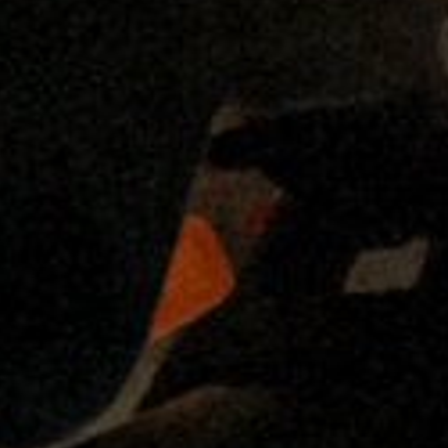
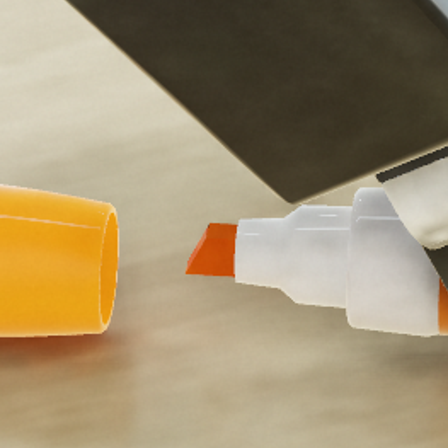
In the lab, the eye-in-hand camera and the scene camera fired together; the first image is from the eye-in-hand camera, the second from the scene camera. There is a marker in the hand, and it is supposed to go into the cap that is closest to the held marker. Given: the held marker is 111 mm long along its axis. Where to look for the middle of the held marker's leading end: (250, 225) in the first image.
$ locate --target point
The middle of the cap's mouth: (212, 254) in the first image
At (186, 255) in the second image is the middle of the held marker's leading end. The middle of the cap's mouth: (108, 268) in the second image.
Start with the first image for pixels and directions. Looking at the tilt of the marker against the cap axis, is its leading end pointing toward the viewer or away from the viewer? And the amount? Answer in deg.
1° away

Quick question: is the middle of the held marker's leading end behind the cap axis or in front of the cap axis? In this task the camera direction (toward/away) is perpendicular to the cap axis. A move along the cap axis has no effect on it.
in front

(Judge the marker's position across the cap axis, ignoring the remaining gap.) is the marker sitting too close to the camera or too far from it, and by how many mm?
too close to the camera, 2 mm
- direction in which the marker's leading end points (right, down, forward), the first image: [-0.89, 0.42, 0.19]
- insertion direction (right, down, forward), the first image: [-0.89, 0.42, 0.18]
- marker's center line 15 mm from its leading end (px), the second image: (316, 262)
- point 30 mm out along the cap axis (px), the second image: (369, 286)
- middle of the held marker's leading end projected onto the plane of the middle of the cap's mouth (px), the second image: (111, 250)
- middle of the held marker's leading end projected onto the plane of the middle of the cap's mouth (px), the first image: (204, 247)

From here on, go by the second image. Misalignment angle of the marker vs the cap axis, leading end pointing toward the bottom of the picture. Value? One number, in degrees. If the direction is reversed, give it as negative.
+1

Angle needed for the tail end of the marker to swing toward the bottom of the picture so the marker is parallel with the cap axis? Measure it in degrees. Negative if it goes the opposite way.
+1

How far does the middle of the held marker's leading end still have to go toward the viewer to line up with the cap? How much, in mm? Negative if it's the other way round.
+2
